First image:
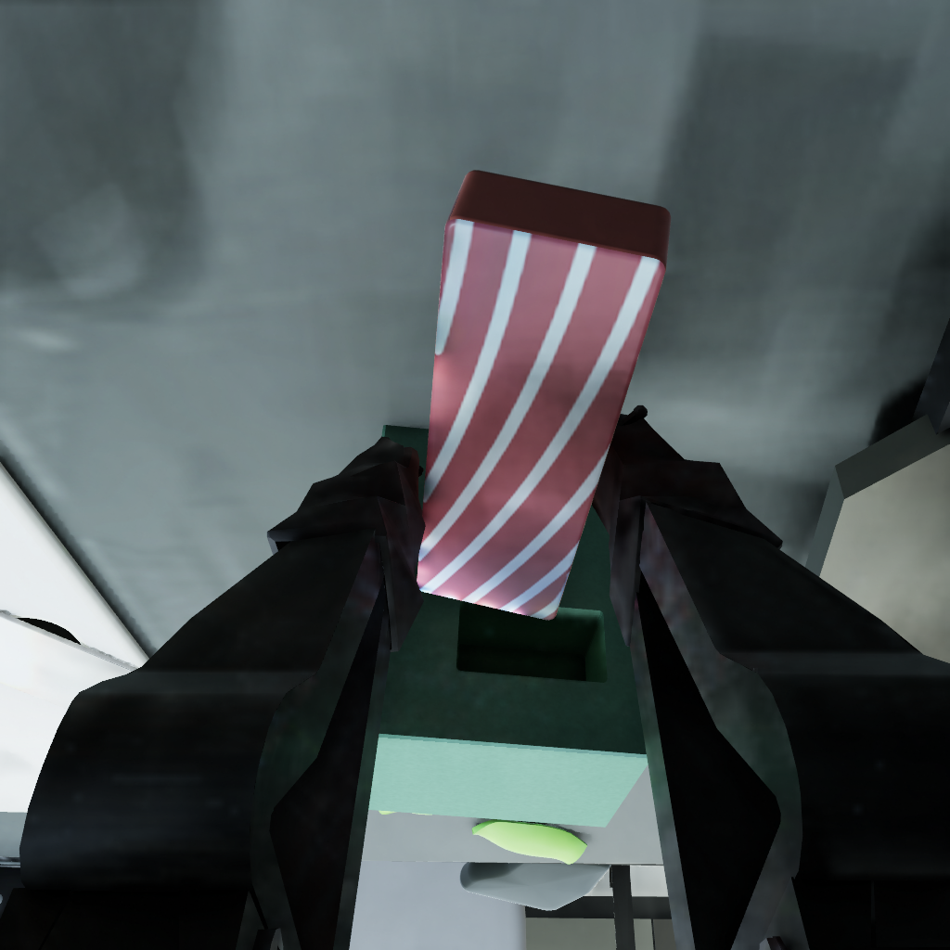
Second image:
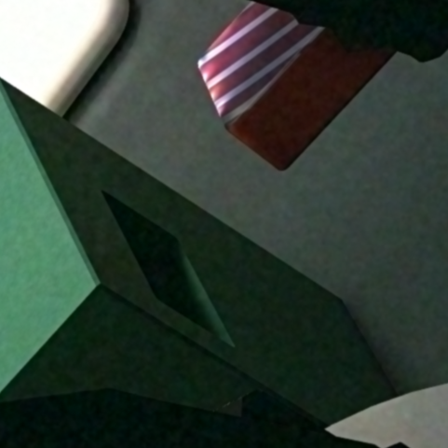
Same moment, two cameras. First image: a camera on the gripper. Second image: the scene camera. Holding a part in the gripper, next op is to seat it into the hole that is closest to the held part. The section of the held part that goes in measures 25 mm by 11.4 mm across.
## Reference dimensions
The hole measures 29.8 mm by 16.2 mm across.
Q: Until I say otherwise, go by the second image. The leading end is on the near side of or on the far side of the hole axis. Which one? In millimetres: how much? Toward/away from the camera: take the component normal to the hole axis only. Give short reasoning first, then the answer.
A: The second image: leading end at x=237, y=118, hole at x=166, y=267
The first image: leading end at x=490, y=580, hole at x=532, y=639
Let g be the gap along the axis, d the offset away from the second image's camera, and s the offset to the right in the second image
s ≈ -7.0 mm
In the second image it looks 23.1 mm out along the axis: 0.97 g + 0.25 d = 23.1
In the first image it looks -10.2 mm across the axis (right is positive): -0.94 d + 0.33 s = -10.2
Solving: g = 21.7 mm, d = 8.4 mm
Answer: 8.4 mm to the far side
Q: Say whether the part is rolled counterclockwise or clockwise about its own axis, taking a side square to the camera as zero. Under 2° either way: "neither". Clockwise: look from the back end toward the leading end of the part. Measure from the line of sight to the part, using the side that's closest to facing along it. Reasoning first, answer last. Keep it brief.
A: Across its leading end, its midline runs from x=209, y=96 to x=265, y=139
Square to the camera, that would run from x=209, y=91 to x=266, y=144
So it's rolled about 25° counterclockwise
Answer: Counterclockwise
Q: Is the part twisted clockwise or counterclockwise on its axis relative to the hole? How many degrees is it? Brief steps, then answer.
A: Across its leading end, its midline runs from x=209, y=96 to x=265, y=139
Matched to the hole, that would run from x=211, y=99 to x=264, y=136
So it's rolled about 9° clockwise
Answer: 9° clockwise
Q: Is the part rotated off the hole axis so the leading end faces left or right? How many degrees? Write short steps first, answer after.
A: Leading end at x=237, y=118
10 mm back along its center line: x=283, y=68
If it were straight, that would be at x=282, y=68
The difference has a component of 0.7 px right
At about 6.87 px/mm, that's 0.7 / 6.87 = 0.1 mm
Its back end leans asin(0.1 / 10) = 1° that way, so its leading end points left
Answer: 1° left
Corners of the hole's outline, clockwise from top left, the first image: x=460, y=598, x=603, y=610, x=607, y=683, x=456, y=670
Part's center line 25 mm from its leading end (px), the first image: x=507, y=493
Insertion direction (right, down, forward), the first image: [-0.10, 0.63, 0.77]
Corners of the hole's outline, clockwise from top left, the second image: x=99, y=188, x=176, y=237, x=236, y=348, x=156, y=298
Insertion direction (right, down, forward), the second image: [-0.64, 0.72, 0.27]
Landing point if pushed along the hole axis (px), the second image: x=141, y=224
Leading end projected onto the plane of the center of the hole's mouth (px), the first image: x=478, y=639
